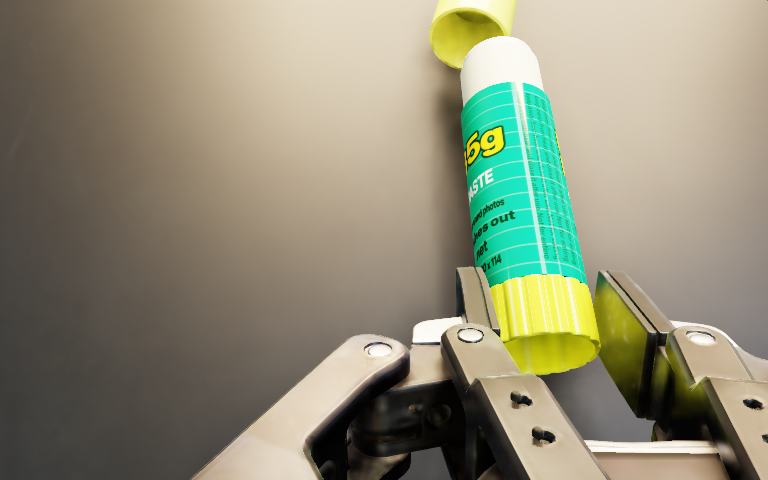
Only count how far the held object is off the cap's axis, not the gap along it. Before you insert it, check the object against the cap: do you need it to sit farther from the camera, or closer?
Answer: Farther

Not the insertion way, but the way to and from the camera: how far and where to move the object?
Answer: 5.5 mm farther from the camera

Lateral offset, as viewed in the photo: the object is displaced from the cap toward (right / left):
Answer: Right

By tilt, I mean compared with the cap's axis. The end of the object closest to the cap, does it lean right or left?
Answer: It leans left.

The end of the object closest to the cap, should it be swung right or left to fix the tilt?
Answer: It should be swung right.

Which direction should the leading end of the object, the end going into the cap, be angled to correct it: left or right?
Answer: right

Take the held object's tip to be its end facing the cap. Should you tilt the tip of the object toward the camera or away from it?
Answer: toward

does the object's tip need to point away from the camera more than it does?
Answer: no

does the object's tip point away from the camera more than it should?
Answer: yes
